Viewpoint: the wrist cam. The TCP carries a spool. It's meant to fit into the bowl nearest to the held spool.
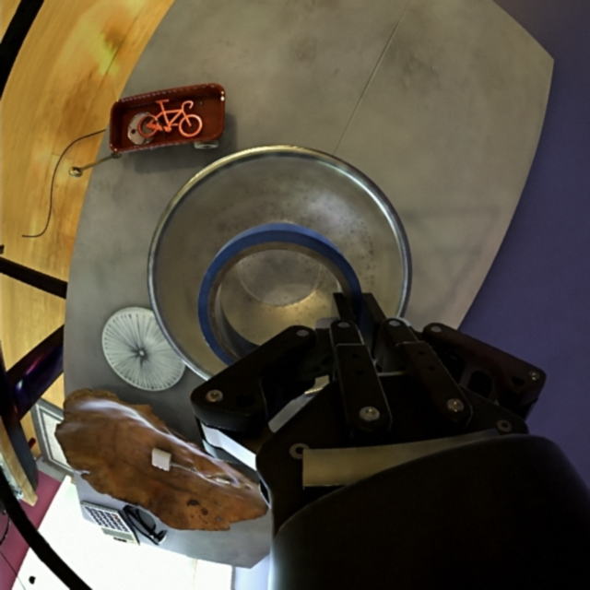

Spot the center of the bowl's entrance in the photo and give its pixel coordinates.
(281, 289)
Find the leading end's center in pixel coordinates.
(279, 298)
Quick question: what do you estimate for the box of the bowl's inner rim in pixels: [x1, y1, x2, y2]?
[153, 154, 406, 395]
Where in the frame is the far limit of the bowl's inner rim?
(290, 395)
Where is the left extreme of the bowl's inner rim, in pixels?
(155, 299)
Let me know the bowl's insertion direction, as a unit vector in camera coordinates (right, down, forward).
[-0.07, -0.33, 0.94]
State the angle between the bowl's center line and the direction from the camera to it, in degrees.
18
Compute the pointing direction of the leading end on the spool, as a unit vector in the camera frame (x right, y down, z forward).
[-0.05, -0.39, 0.92]
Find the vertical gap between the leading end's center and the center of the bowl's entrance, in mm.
23.9
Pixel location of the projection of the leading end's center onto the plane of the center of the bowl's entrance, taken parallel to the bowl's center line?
(278, 287)
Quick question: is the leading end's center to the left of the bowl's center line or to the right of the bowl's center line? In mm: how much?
1.7 mm left
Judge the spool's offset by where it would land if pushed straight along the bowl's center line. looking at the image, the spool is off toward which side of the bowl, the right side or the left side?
the left side
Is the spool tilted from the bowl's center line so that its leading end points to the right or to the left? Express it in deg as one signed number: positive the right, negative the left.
2
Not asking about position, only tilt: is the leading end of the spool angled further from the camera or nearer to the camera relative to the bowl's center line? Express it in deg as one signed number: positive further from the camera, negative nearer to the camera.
-3
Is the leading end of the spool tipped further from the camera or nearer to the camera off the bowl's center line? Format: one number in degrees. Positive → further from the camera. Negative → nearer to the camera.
-3
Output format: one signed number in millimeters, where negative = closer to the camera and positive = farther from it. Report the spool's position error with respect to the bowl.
-1.7
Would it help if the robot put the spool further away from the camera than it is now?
Yes
